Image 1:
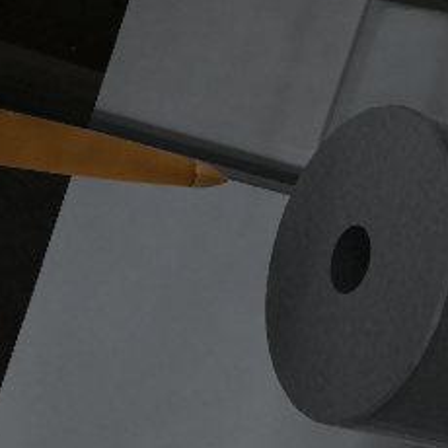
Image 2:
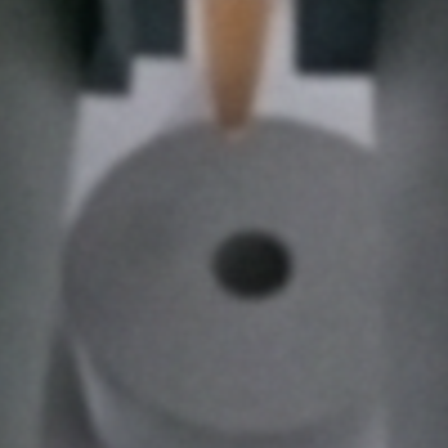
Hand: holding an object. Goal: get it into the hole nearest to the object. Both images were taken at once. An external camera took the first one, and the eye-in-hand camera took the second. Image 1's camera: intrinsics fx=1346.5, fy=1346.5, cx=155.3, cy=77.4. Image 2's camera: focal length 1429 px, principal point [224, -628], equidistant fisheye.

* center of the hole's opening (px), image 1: [350, 259]
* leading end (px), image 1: [229, 180]
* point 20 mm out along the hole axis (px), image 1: [230, 226]
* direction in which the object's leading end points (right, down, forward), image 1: [0.88, 0.20, 0.43]
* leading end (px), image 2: [232, 139]
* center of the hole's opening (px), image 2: [252, 265]
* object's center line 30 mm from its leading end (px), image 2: [236, 17]
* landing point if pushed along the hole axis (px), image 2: [231, 211]
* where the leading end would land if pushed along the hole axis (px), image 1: [341, 213]

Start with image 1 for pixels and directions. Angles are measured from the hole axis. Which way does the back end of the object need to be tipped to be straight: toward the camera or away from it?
The back end needs to be tipped away from the camera.

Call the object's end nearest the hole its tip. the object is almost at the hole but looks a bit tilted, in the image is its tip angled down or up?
its tip is angled up.

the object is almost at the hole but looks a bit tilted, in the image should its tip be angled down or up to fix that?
its tip should be angled down.

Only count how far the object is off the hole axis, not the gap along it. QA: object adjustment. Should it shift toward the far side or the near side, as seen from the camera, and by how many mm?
Near side, 6 mm

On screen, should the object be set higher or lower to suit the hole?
lower

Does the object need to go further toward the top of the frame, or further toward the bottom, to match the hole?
Further toward the bottom

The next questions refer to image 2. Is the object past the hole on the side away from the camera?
Yes

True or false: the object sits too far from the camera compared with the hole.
True

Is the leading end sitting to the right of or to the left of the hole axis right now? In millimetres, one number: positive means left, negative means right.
3

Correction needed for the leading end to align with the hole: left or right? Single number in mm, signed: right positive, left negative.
3
